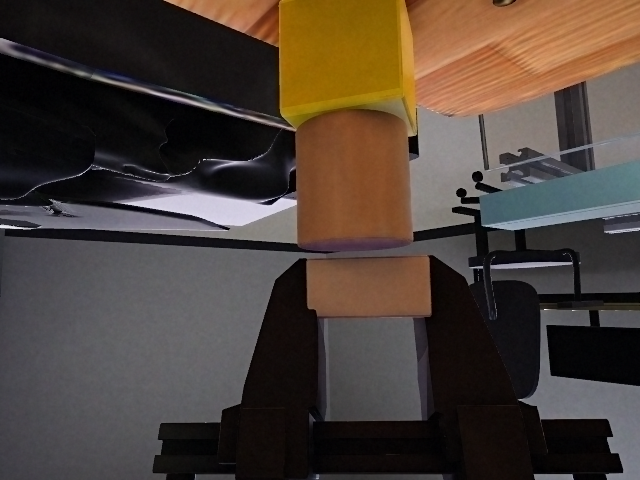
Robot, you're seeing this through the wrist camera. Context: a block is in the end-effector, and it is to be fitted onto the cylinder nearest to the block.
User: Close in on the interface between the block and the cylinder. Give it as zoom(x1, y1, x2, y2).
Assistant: zoom(280, 180, 490, 390)
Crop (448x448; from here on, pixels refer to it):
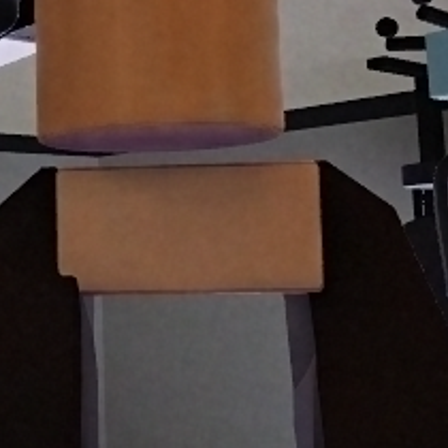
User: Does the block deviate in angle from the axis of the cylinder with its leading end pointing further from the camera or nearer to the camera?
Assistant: further
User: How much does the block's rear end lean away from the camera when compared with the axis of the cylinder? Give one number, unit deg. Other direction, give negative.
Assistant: -3
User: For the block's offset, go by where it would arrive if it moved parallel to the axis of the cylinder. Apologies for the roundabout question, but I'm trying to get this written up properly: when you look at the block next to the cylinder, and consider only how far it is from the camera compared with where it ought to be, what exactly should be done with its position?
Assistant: Move it closer to the camera
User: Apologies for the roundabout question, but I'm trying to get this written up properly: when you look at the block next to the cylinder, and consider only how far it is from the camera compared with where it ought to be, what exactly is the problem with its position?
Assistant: It's too far from the camera
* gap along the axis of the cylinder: 3.7 mm
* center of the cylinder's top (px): (160, 140)
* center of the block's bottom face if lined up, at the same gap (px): (161, 172)
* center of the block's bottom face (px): (185, 177)
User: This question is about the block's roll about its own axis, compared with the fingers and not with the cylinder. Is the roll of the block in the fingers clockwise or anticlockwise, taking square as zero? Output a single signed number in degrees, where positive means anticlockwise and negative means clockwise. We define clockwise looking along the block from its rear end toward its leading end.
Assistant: +2
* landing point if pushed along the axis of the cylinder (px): (184, 149)
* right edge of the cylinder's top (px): (285, 136)
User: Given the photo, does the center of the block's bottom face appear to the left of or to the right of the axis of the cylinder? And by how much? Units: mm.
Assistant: 3.0 mm right
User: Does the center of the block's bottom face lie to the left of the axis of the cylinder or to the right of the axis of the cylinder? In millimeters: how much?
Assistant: 3.0 mm right
